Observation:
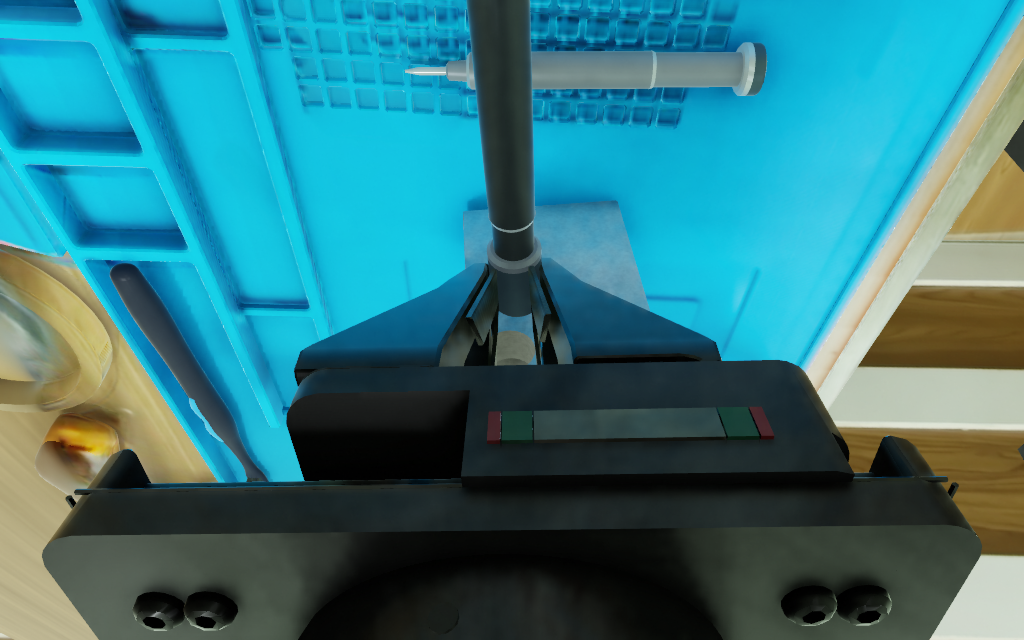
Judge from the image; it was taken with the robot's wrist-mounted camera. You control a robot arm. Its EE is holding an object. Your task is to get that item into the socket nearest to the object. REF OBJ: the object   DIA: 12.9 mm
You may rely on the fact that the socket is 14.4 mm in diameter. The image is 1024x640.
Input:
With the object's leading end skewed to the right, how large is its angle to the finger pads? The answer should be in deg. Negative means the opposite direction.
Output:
0
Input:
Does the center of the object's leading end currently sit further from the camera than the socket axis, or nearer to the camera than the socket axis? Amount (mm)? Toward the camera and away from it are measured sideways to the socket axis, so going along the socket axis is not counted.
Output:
Further, 2.2 mm
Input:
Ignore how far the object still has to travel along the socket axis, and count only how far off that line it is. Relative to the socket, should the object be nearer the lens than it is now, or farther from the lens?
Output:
Nearer
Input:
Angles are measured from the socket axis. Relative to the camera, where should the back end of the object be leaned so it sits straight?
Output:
Away from the camera
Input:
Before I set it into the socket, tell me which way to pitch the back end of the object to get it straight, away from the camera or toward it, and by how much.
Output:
Away from the camera by 5°
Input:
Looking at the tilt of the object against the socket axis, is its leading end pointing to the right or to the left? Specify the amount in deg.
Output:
Right, 1°
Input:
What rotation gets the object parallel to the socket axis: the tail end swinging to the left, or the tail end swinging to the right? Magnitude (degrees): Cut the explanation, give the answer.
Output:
Right, 1°
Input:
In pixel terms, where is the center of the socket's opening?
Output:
(509, 350)
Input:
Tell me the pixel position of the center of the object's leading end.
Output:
(517, 299)
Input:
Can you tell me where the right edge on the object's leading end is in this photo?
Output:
(542, 297)
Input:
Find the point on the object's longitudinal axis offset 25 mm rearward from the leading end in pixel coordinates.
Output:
(512, 230)
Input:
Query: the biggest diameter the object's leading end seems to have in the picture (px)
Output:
50 px
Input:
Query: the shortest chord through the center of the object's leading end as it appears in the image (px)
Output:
39 px
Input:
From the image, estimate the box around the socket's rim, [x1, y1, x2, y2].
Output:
[483, 330, 535, 370]
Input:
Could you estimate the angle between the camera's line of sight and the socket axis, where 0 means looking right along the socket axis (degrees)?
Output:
39°
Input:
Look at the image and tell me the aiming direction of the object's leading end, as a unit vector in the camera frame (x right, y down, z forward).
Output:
[0.05, 0.60, 0.80]
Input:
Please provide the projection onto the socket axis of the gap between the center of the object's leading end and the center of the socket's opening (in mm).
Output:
18.2 mm
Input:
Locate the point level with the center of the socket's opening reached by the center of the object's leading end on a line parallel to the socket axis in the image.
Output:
(518, 343)
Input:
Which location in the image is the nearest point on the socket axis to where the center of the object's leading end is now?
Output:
(506, 305)
